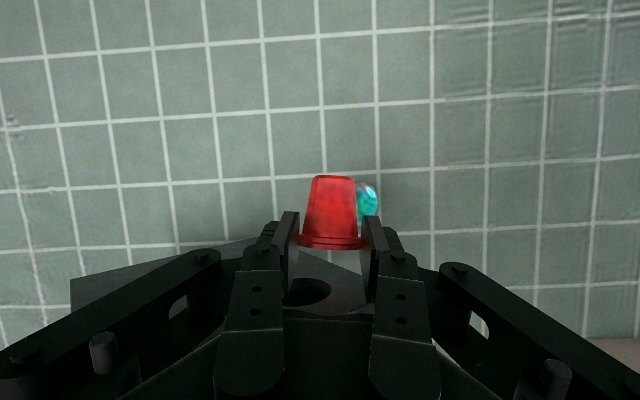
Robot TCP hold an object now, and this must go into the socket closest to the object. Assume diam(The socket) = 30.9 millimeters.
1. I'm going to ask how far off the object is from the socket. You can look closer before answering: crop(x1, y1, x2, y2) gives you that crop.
crop(210, 130, 470, 390)
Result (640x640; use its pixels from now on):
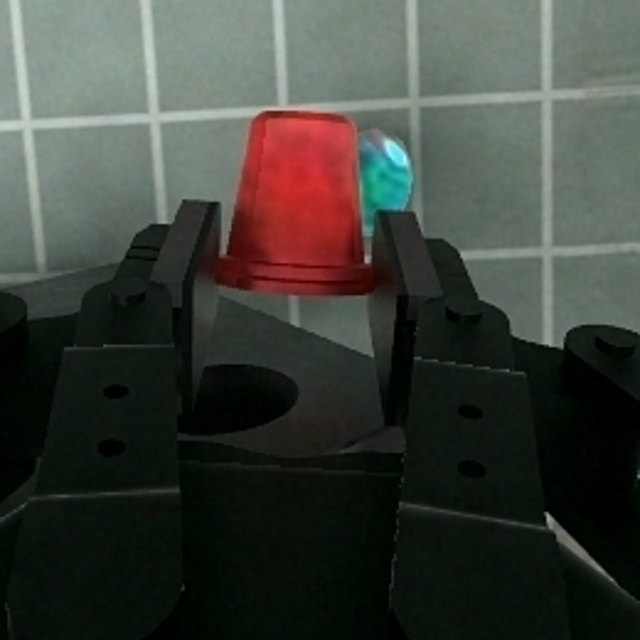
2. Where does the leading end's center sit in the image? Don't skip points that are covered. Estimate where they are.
(293, 285)
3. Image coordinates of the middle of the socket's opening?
(218, 396)
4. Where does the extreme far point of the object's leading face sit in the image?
(287, 276)
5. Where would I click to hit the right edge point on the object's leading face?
(374, 289)
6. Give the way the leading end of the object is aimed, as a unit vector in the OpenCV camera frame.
[-0.06, 1.00, -0.02]
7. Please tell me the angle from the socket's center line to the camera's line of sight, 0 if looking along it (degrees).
65.7°
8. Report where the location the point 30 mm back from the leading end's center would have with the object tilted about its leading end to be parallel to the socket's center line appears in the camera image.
(284, 123)
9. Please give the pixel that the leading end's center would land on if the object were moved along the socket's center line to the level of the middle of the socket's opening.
(299, 393)
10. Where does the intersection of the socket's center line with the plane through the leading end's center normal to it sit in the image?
(209, 288)
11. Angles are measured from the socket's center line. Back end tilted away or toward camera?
away
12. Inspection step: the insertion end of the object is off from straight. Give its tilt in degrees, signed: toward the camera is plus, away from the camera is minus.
10.8°
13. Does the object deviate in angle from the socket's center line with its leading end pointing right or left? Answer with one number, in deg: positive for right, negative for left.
-7.2
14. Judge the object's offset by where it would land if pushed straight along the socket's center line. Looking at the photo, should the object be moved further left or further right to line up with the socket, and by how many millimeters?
Further left, 15 mm
